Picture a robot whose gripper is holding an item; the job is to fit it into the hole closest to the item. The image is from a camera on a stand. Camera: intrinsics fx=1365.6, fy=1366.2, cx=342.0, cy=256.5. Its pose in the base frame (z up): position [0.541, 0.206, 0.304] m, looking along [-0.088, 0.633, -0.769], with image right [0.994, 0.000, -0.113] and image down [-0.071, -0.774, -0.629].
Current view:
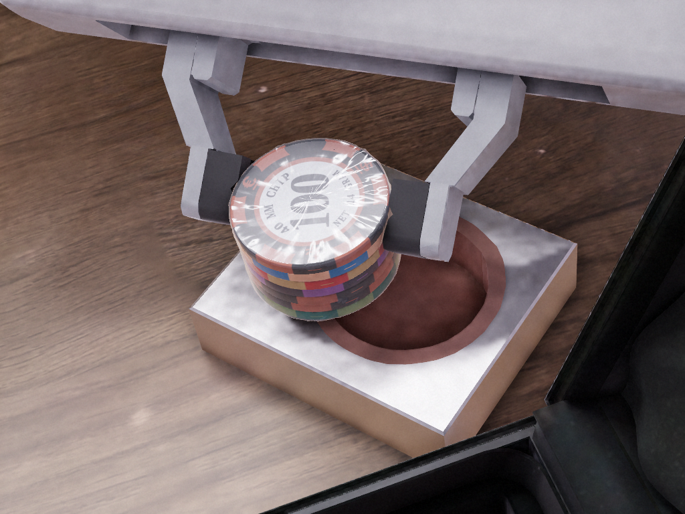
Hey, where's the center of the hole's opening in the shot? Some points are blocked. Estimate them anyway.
[406, 282]

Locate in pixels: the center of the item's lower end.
[324, 257]

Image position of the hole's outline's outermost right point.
[488, 269]

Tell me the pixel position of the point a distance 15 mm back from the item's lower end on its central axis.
[315, 223]

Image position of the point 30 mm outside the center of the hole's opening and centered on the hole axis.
[397, 207]

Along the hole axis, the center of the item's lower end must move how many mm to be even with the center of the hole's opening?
9 mm

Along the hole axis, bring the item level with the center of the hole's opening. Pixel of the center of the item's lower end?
[328, 277]

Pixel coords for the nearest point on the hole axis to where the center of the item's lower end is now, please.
[404, 261]

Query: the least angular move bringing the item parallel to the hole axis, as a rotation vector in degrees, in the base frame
[-4, 2, 0]

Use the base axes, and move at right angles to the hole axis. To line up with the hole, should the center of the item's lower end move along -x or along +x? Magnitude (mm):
21 mm +x

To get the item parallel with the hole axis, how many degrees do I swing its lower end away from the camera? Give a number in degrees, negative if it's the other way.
-3

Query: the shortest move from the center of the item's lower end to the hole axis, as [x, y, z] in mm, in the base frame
[20.9, -3.4, 0.0]

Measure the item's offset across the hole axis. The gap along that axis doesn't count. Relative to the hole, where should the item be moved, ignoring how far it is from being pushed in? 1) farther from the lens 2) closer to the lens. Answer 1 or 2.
2

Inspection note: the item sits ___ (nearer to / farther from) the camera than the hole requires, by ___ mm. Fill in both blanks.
Farther from, 6 mm

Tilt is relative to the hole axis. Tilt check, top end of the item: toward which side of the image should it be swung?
Right

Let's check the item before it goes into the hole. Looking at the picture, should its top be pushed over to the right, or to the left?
Right
